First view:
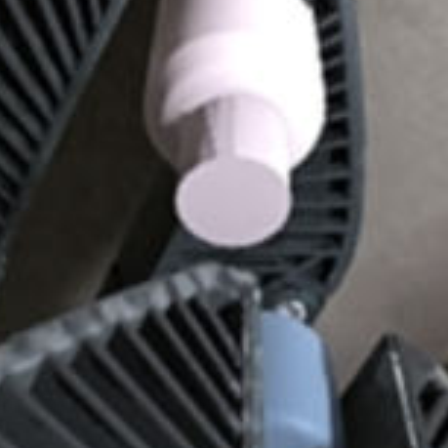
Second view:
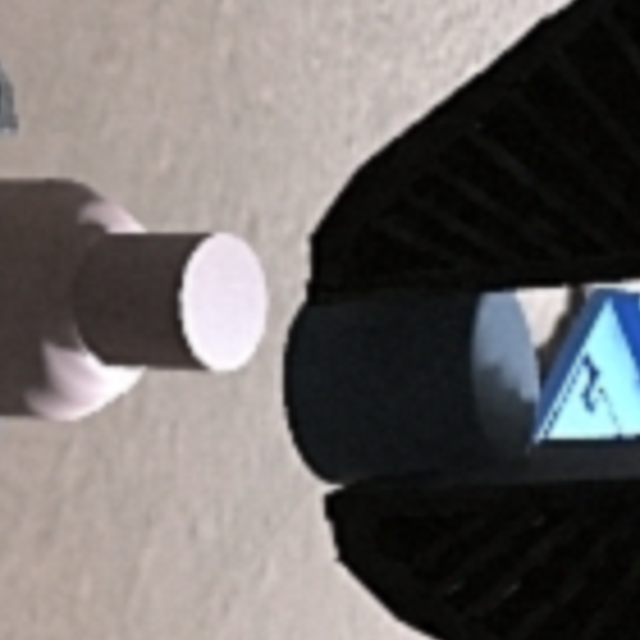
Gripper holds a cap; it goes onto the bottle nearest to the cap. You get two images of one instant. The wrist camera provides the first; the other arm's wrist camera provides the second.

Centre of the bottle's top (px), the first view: (233, 203)
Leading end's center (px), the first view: (254, 371)
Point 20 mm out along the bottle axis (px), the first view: (231, 350)
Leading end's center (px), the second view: (324, 388)
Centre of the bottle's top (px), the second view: (225, 302)
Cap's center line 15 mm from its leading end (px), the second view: (506, 376)
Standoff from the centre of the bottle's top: 14 mm
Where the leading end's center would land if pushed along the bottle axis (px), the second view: (174, 383)
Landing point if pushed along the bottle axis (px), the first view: (253, 269)

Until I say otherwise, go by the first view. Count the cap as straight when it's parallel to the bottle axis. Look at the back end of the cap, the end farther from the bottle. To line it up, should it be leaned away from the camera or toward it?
Away

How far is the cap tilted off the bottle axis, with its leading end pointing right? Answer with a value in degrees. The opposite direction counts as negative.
0

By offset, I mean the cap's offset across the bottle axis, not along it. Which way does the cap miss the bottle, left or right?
right

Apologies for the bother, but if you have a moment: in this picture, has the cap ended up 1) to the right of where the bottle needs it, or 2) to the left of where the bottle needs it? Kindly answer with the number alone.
1

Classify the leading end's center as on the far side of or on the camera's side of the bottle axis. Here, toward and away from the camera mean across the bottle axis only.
Far side

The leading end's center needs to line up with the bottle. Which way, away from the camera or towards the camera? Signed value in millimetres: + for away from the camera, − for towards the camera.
-9

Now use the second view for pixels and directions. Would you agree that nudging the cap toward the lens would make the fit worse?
Yes

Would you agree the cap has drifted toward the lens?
Yes

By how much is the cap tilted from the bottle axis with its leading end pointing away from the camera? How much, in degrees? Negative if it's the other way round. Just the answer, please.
-8
